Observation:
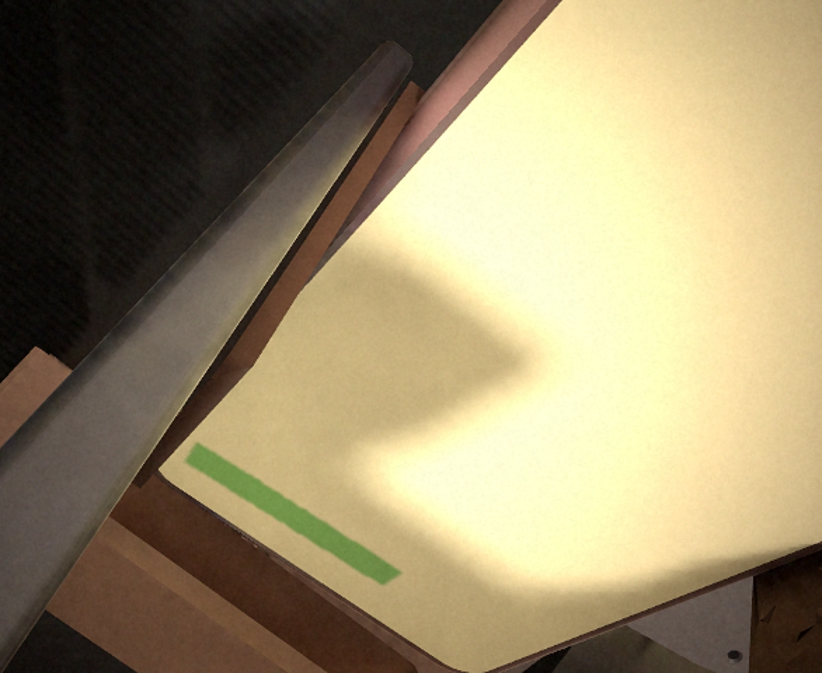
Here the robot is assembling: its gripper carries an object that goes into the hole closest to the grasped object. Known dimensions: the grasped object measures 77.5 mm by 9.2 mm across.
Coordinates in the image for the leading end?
(308,560)

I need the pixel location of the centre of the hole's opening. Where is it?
(250,579)

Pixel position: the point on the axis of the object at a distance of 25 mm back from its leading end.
(379,512)

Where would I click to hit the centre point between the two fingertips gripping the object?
(611,345)

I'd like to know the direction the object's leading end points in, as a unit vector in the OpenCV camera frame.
[-0.52, 0.48, 0.71]

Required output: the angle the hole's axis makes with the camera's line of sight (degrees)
38

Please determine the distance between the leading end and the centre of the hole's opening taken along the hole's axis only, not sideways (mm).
10.1

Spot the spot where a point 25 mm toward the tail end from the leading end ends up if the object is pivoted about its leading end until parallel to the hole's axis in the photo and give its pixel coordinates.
(390,501)

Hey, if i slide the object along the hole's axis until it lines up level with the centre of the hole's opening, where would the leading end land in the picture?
(279,581)

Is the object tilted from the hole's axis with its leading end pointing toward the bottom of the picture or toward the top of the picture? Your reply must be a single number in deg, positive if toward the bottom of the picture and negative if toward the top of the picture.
-1

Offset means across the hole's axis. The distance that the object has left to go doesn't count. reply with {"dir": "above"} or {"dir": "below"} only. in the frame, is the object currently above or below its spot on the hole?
{"dir": "below"}

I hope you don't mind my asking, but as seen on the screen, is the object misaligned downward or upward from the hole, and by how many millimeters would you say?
Downward, 3.5 mm

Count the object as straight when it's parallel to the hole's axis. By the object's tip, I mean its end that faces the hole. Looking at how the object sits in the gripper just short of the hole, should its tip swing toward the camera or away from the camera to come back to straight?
Its tip should swing 8° toward the camera.

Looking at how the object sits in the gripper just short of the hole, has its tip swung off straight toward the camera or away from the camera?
Its tip has swung 8° away from the camera.

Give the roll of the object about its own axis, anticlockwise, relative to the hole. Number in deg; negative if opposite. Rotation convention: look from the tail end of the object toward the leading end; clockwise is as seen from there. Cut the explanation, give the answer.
1

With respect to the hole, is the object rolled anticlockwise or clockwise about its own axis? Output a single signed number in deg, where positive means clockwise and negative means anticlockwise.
-1

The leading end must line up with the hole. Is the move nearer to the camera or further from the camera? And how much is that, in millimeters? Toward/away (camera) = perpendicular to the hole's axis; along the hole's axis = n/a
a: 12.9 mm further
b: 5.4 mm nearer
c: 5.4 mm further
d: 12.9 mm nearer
b

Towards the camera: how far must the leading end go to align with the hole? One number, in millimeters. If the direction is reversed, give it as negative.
5.4
